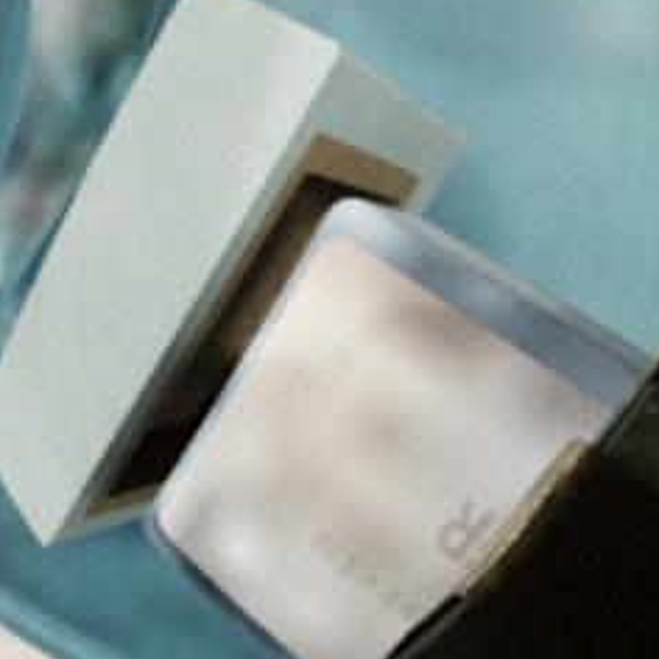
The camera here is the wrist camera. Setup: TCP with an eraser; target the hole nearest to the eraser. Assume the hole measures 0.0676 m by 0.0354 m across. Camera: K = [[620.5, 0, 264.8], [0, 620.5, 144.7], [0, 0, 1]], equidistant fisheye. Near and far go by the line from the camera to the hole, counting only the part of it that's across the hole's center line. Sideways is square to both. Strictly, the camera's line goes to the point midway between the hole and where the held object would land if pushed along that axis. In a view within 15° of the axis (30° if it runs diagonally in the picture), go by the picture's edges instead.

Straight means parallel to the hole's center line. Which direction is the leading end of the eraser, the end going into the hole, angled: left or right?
left
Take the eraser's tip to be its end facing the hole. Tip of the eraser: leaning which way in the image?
Left
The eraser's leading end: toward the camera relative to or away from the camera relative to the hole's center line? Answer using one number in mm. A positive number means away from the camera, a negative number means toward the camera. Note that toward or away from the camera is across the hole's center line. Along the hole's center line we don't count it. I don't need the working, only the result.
-7
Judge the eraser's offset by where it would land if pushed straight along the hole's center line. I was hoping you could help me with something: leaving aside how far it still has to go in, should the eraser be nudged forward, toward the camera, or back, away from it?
back
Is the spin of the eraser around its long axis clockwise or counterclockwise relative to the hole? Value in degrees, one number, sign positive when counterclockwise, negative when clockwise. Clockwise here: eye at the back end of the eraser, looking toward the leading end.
-1
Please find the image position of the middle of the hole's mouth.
[257, 353]
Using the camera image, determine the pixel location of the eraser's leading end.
[278, 371]
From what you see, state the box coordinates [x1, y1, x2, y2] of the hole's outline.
[103, 171, 401, 499]
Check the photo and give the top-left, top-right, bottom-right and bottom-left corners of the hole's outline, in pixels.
[305, 171], [401, 201], [226, 461], [103, 499]
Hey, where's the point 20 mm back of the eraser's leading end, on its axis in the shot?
[377, 449]
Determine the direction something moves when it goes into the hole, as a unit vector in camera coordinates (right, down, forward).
[-0.67, -0.48, 0.57]
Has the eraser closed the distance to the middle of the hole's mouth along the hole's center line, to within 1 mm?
No
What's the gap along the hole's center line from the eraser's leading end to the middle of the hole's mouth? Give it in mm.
8 mm
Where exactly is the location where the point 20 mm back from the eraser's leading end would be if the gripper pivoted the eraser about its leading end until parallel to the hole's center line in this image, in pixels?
[371, 455]
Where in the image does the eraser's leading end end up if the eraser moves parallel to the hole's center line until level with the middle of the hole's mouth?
[246, 340]
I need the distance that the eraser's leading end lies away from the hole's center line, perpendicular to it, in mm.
7 mm
